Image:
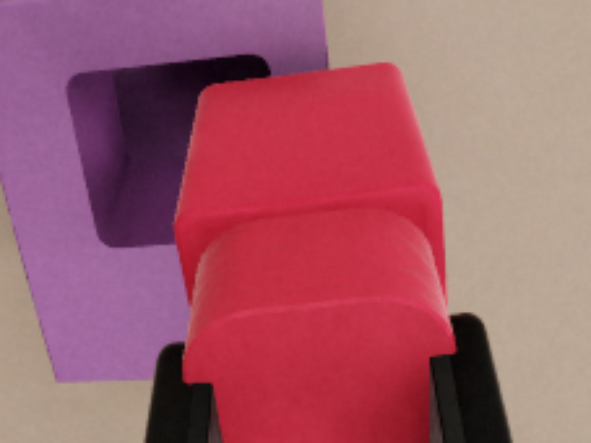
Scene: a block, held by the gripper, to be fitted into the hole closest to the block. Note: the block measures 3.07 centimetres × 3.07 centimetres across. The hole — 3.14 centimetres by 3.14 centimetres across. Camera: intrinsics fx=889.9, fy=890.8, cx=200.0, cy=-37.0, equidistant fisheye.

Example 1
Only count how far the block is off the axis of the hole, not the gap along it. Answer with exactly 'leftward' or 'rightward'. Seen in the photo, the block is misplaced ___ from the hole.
rightward
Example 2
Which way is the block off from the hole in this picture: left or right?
right
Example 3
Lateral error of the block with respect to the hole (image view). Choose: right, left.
Right
